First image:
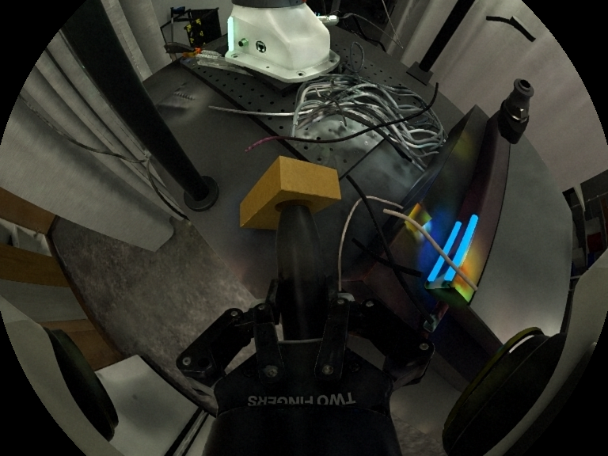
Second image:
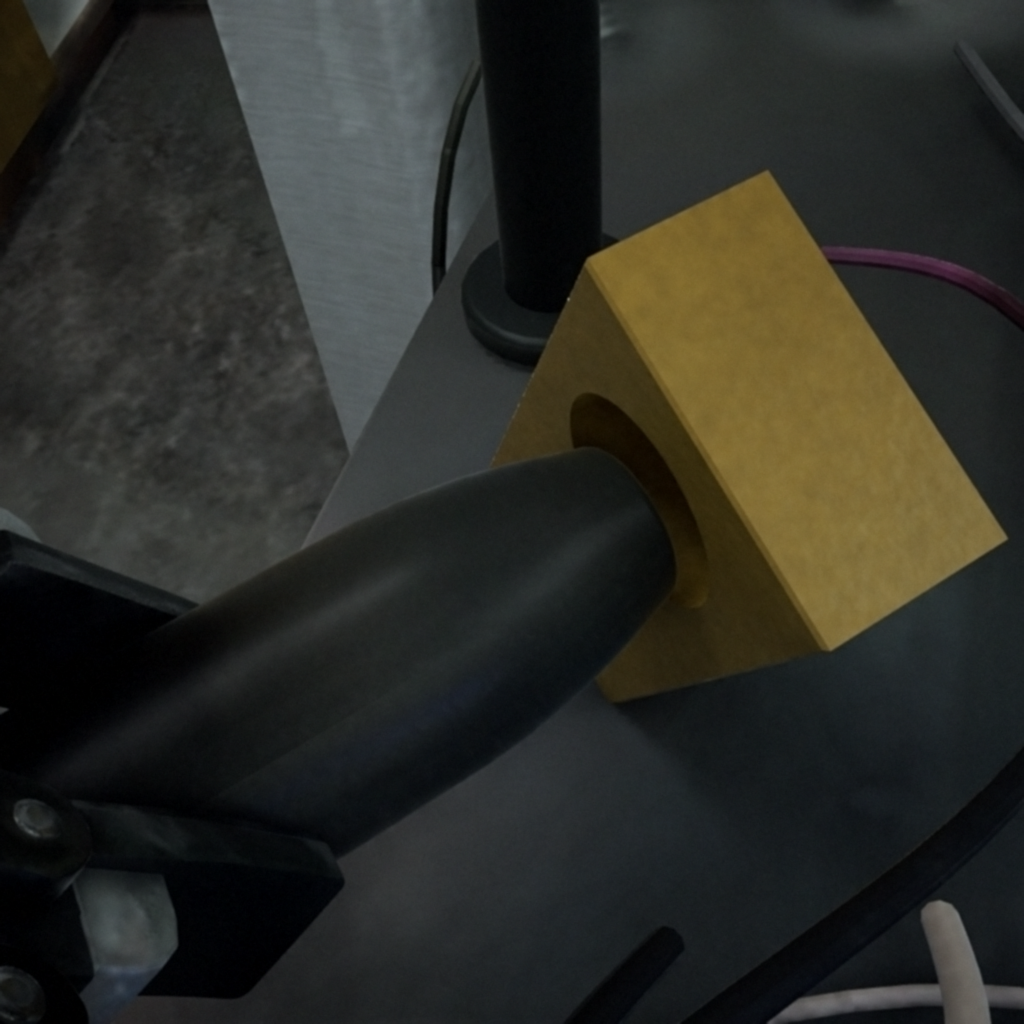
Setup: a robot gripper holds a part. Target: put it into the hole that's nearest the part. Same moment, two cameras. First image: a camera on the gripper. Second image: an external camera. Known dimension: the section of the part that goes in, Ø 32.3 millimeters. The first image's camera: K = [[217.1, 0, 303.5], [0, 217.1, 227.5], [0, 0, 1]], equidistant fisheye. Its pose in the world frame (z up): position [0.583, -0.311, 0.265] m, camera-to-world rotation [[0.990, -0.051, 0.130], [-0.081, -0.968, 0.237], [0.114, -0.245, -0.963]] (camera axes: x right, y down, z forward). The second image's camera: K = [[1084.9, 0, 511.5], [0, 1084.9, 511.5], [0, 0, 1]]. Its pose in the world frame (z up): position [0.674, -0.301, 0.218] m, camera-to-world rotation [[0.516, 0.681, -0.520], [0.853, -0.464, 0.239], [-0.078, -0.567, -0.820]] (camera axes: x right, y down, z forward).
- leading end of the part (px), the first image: [295, 208]
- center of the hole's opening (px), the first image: [294, 206]
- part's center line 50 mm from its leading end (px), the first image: [300, 265]
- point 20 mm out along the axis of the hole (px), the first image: [296, 229]
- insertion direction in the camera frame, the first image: [-0.08, -0.97, 0.24]
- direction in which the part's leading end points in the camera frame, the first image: [-0.09, -0.97, 0.22]
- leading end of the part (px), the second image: [633, 517]
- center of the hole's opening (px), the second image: [635, 501]
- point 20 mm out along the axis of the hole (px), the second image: [519, 566]
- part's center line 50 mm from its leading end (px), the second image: [335, 692]
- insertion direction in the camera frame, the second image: [0.85, -0.46, 0.24]
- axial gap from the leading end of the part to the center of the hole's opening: 1 mm
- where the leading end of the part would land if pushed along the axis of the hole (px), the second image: [637, 514]
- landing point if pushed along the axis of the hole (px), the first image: [294, 207]
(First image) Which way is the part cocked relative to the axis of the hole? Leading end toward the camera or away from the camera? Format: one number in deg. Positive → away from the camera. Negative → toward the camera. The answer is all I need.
-1
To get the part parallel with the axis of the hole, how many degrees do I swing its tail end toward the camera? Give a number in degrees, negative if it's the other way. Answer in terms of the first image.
1
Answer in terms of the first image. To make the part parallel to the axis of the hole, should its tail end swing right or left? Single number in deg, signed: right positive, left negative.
-1
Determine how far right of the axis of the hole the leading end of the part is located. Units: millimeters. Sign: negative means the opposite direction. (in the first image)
0
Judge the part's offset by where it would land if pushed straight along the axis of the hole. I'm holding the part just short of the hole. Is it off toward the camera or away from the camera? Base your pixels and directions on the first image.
It's off away from the camera.
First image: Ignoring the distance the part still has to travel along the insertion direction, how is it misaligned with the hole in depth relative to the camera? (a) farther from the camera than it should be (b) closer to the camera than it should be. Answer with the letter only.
a
